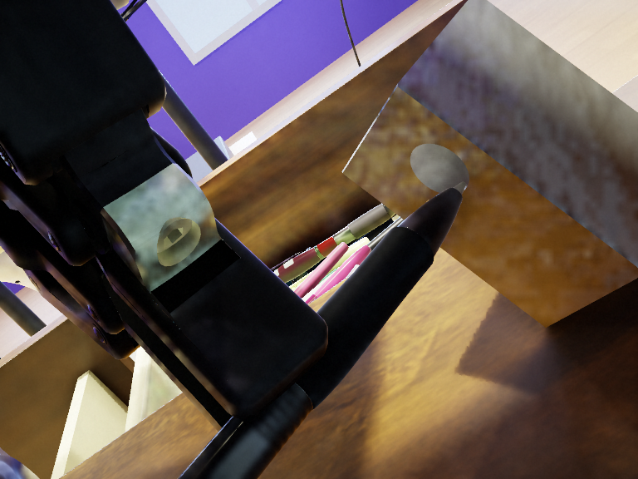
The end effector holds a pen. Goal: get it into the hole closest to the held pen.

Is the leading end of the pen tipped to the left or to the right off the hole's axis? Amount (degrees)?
Right, 4°
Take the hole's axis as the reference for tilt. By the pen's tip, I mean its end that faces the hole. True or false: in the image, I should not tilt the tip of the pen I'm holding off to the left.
False
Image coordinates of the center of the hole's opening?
[439, 169]
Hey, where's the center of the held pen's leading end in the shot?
[464, 183]
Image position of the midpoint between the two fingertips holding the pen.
[281, 394]
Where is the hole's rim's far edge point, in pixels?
[427, 187]
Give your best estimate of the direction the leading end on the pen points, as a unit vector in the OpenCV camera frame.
[0.60, -0.64, 0.48]
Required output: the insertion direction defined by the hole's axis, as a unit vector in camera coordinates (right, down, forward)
[0.54, -0.68, 0.50]
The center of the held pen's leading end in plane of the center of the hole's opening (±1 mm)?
Yes
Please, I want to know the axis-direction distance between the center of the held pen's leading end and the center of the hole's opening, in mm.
1 mm
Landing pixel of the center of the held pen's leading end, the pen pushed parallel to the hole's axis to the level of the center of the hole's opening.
[465, 181]
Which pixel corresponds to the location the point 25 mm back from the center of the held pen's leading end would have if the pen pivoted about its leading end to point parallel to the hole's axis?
[410, 262]
